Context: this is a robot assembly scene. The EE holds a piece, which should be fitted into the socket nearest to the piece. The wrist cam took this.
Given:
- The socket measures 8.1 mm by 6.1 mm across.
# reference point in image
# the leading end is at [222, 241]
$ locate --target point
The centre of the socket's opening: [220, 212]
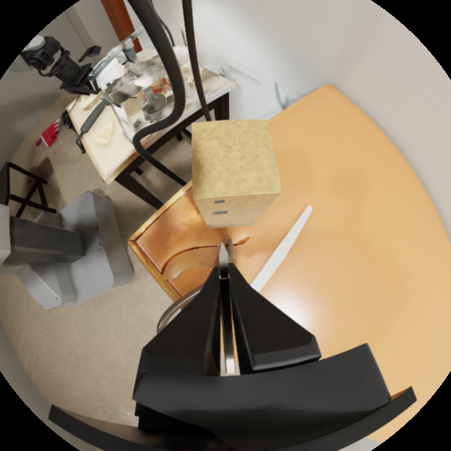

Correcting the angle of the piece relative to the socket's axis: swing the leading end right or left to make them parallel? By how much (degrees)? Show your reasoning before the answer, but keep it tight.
Leading end at [222, 241]
50 mm back along its center line: [226, 315]
If it were straight, that would be at [228, 316]
The difference has a component of 1.9 px left
At about 1.51 px/mm, that's 1.9 / 1.51 = 1.3 mm
Its rear end leans asin(1.3 / 50) = 1° that way, so its leading end points right
Answer: Left, 1°
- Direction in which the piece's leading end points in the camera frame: [-0.06, -0.99, 0.14]
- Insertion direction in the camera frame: [-0.08, -0.98, 0.17]
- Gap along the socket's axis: 17.8 mm
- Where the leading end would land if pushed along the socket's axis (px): [219, 214]
